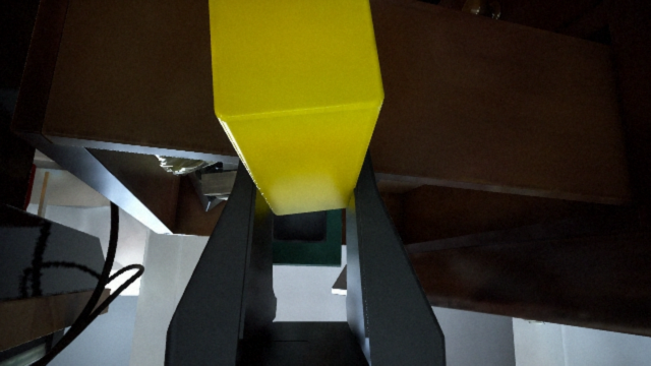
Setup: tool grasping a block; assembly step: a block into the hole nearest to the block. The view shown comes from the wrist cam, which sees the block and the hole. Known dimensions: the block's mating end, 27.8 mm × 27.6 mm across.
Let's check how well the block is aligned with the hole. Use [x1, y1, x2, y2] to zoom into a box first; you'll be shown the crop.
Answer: [140, 0, 480, 340]
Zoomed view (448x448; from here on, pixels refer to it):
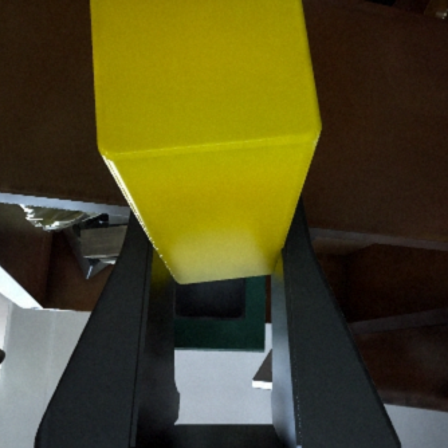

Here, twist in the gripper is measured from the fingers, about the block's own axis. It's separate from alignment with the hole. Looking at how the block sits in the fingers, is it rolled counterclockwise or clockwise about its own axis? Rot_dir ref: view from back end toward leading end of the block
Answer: Counterclockwise

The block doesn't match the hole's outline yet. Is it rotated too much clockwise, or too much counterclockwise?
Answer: It's rotated too much counterclockwise.

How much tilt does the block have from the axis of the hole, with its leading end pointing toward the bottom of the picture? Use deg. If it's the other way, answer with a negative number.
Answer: 1

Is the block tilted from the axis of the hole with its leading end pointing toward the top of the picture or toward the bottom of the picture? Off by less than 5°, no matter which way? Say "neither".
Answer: neither

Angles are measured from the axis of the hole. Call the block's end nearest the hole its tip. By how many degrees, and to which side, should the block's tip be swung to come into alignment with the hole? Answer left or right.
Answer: 3 degrees, right

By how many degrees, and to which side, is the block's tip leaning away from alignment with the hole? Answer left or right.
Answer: 3 degrees, left

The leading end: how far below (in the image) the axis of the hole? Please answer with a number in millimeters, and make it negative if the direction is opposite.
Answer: -0.6

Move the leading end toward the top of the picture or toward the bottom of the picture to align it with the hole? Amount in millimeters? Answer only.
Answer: Down, 0.6 mm

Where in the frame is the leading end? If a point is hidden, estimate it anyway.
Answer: (220,230)

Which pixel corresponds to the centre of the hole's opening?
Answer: (209,283)

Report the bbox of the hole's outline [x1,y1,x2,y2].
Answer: [174, 249, 244, 317]

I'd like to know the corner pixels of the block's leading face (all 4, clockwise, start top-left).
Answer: (166,188), (264,178), (277,274), (174,286)

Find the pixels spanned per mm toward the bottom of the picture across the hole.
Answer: 2.3

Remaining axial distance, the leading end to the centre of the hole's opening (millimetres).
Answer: Can't tell exactly from nearly end-on: probably 72 to 96 mm. A look from the side would settle it.

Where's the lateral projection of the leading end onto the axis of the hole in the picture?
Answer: (177,233)

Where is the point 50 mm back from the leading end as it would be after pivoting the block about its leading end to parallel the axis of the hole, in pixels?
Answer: (198,160)

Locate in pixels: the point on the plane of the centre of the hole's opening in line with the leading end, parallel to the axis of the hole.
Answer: (237,281)
